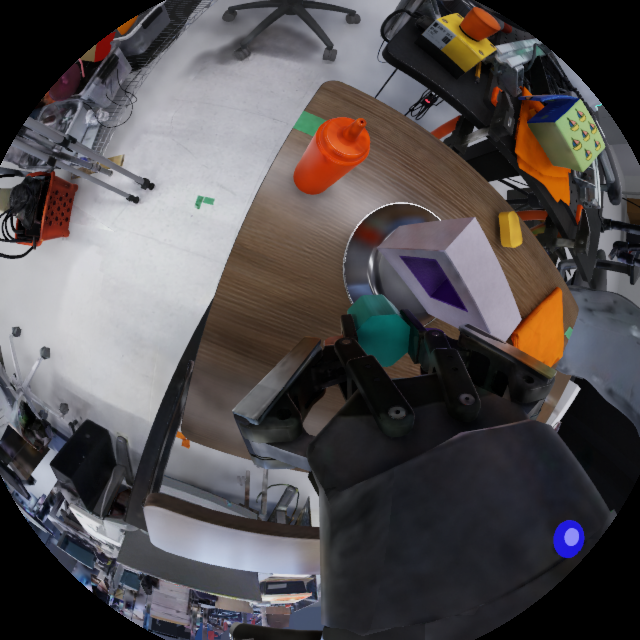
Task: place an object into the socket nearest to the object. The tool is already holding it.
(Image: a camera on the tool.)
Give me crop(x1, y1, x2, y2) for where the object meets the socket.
crop(320, 190, 490, 360)
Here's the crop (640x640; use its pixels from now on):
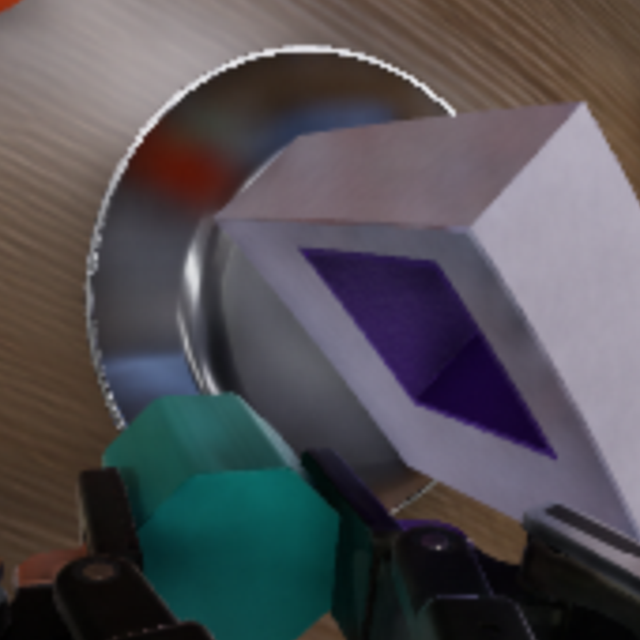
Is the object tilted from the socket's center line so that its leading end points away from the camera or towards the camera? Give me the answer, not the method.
towards
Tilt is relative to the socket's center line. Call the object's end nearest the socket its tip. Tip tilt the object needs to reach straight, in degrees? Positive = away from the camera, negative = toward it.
+12°
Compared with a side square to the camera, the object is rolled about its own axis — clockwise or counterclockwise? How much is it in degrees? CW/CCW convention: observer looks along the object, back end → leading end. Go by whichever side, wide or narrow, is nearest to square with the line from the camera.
clockwise, 26°
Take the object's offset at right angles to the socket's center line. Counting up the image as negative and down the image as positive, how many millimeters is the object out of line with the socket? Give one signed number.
-4 mm
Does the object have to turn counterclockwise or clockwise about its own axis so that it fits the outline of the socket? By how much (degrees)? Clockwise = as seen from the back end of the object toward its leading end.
clockwise, 2°
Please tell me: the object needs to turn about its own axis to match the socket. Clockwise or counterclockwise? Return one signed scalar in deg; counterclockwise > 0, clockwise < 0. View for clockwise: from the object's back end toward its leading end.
-2
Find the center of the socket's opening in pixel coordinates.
(423, 345)
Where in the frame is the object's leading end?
(287, 451)
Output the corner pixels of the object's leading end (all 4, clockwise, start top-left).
(230, 387), (288, 444), (353, 529), (285, 461)
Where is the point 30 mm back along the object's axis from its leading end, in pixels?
(171, 563)
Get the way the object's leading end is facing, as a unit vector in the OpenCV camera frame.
[0.66, -0.69, -0.30]
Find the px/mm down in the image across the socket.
5.4
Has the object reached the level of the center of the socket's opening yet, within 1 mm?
no
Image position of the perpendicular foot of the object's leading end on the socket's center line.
(305, 467)
